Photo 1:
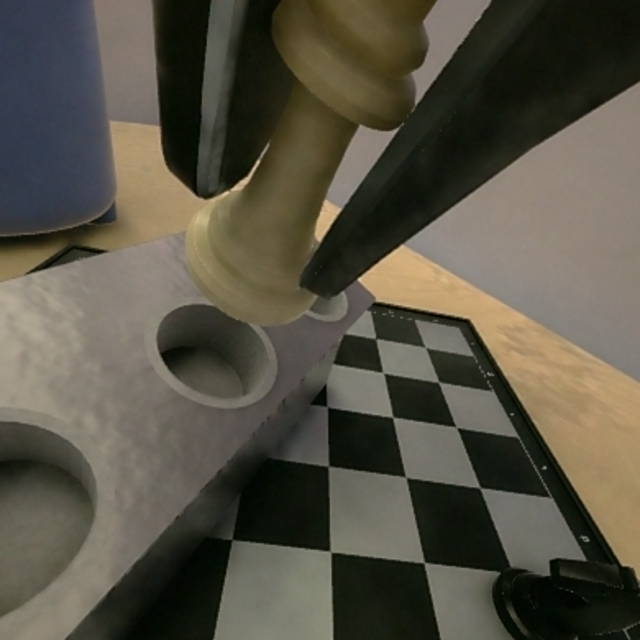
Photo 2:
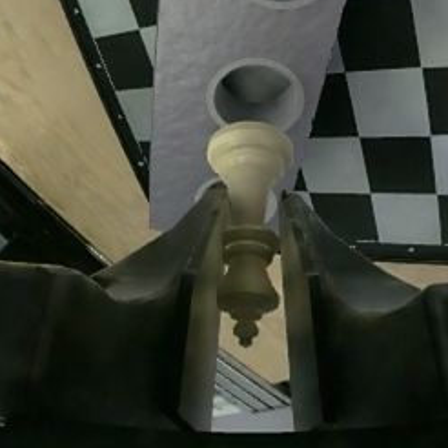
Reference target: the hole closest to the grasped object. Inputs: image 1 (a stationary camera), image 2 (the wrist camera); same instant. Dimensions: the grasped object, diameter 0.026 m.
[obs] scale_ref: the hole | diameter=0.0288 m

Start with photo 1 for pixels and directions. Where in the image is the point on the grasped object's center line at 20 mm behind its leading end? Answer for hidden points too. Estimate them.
(297, 172)
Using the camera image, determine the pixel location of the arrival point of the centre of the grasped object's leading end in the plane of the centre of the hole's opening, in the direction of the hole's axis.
(213, 346)
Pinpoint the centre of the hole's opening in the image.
(217, 348)
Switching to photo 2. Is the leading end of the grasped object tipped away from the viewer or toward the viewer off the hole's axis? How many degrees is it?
Toward, 10°
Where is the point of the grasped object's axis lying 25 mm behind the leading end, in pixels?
(248, 219)
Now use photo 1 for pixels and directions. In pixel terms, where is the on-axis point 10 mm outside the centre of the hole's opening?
(231, 323)
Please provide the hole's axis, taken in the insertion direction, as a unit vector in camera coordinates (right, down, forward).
[-0.49, 0.48, 0.73]
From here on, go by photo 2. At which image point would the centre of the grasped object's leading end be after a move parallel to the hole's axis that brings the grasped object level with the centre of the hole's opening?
(252, 101)
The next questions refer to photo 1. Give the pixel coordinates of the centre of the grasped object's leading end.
(253, 269)
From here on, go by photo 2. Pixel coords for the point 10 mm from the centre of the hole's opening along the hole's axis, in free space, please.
(254, 117)
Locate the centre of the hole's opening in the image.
(255, 100)
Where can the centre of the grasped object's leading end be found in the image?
(250, 149)
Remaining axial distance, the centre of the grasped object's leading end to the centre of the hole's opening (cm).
2.6 cm
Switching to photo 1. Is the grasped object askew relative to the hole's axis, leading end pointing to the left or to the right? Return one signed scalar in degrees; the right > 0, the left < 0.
2
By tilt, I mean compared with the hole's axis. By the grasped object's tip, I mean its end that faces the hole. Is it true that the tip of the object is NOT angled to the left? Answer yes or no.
yes
